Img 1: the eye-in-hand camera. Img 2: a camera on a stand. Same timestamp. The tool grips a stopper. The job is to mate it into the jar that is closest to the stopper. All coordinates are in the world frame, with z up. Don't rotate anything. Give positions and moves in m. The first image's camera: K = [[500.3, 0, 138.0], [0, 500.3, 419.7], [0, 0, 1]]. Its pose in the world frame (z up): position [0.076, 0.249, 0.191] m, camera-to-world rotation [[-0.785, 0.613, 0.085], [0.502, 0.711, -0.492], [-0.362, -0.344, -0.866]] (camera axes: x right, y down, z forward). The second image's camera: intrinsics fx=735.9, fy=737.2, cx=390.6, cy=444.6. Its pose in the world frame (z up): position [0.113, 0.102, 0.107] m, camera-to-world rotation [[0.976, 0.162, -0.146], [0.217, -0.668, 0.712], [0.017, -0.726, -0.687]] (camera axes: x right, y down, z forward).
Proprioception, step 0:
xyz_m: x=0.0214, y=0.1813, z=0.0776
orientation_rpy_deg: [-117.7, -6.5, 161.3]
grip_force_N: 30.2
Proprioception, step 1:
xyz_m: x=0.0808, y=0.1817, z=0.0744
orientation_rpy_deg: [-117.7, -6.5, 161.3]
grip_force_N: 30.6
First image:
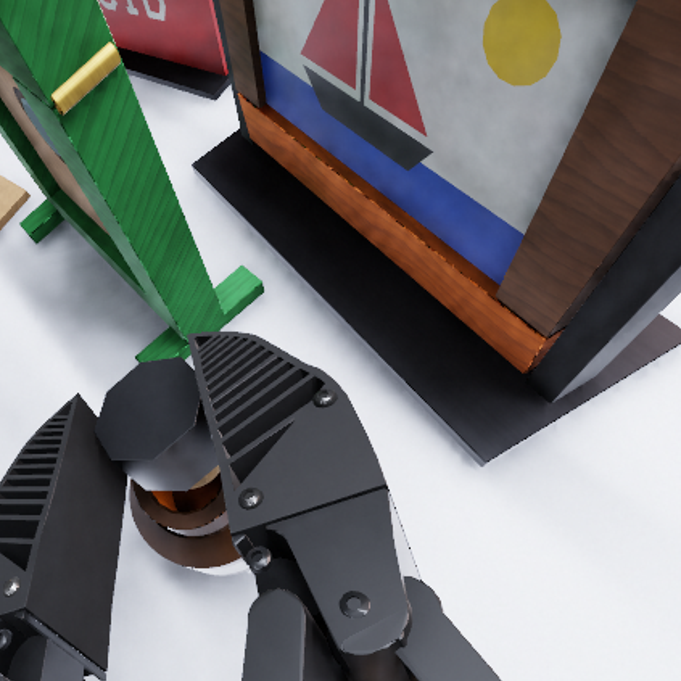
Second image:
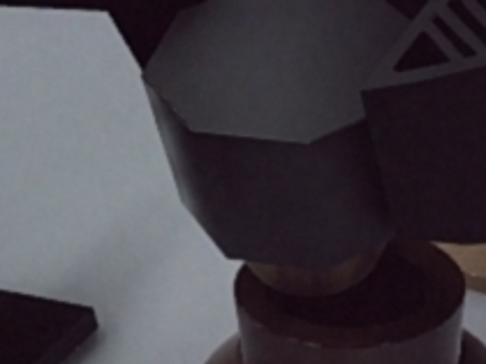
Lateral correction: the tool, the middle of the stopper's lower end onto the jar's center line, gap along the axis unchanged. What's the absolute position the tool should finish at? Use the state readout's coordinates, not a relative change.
x=0.0861, y=0.1814, z=0.0744
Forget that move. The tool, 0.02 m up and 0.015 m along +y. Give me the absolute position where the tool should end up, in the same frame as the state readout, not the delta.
x=0.0808, y=0.1967, z=0.0944
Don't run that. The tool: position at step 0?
x=0.0214, y=0.1813, z=0.0776
